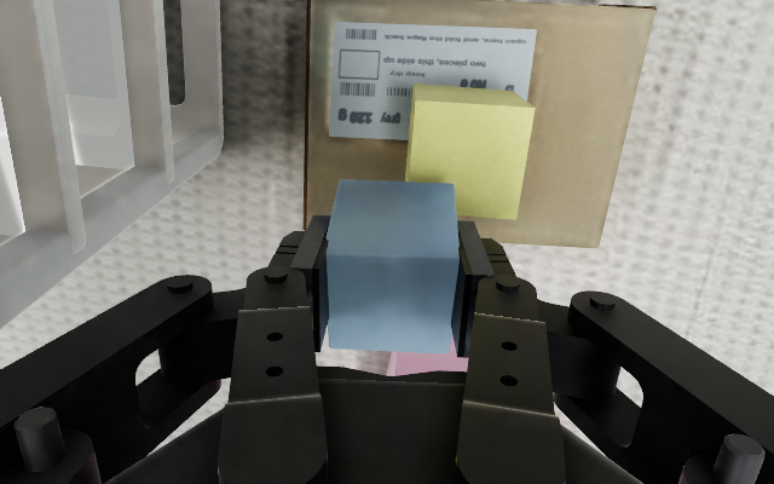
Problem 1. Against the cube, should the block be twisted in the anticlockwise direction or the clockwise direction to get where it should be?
clockwise
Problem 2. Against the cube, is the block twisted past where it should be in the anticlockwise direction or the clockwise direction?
anticlockwise
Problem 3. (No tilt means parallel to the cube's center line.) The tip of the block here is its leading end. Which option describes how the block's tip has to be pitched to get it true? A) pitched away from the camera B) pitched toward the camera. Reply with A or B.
A
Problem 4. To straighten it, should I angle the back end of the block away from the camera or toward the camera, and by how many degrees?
Toward the camera, 13 degrees
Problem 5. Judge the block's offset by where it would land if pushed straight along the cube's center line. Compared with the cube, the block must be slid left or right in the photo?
Right
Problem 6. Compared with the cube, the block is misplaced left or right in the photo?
Left
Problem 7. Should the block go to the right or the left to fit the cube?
It should go to the right.
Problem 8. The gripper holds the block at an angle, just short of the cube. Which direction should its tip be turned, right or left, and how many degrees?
Left, 2 degrees
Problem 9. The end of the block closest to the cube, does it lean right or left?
It leans right.
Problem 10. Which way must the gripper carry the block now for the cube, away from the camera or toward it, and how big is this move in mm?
Toward the camera, 17 mm.
